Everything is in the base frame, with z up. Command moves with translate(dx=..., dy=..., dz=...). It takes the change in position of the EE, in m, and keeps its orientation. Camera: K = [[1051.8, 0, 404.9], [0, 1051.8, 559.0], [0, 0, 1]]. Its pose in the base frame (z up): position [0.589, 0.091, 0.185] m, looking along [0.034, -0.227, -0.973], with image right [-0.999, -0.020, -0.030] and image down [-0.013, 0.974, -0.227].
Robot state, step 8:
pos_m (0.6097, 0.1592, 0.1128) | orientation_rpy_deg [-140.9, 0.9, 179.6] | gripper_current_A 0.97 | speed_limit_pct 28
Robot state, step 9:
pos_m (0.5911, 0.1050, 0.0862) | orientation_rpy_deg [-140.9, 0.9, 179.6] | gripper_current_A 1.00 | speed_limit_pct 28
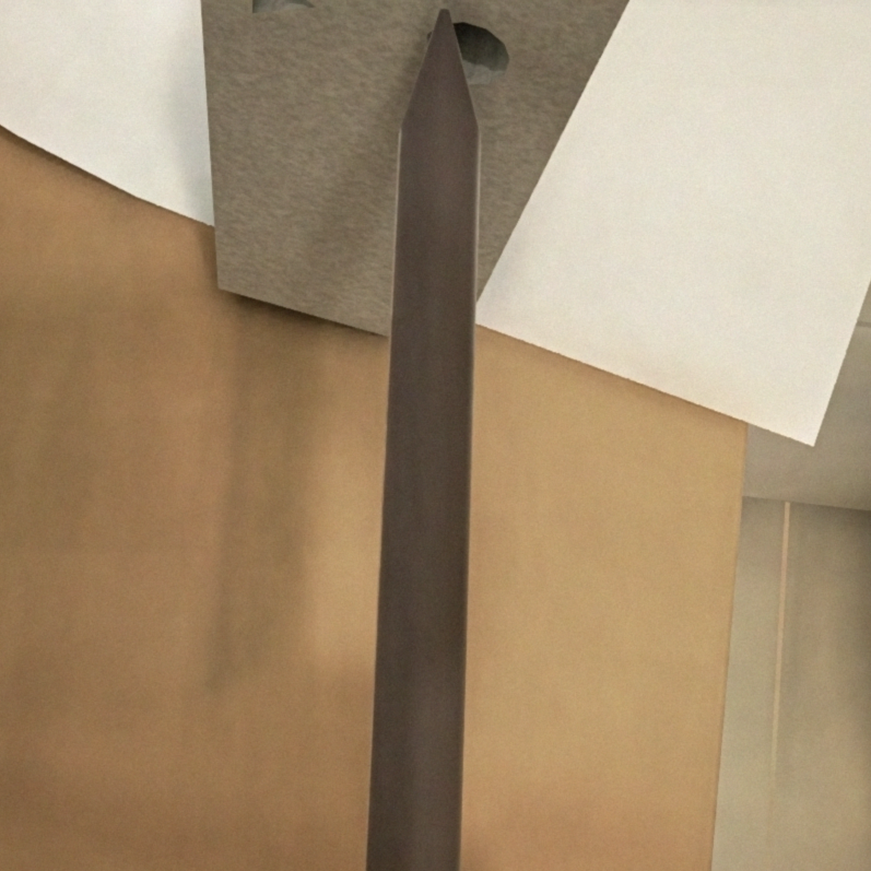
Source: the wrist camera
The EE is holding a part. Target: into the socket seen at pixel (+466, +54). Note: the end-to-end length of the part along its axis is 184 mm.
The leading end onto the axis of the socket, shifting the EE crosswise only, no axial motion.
translate(dx=-0.0022, dy=0.0005, dz=-0.0082)
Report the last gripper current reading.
1.00 A
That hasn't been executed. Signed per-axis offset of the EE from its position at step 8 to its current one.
(-0.0186, -0.0542, -0.0266)
